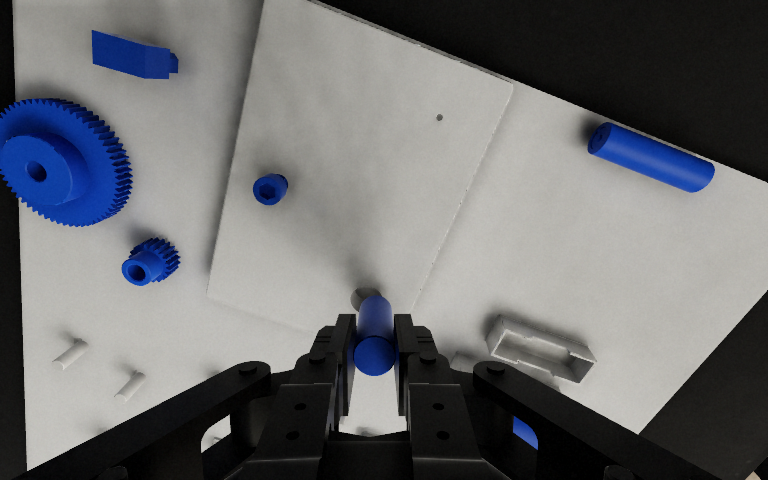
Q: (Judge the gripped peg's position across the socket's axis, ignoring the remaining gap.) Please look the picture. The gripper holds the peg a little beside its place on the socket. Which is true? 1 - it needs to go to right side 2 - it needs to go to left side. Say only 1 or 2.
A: 2
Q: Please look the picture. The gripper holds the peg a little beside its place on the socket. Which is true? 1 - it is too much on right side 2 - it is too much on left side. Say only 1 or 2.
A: 1
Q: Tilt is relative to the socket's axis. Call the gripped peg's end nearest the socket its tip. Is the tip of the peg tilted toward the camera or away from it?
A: away
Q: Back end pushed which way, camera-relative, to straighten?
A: Away from the camera.
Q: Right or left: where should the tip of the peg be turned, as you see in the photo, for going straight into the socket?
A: right
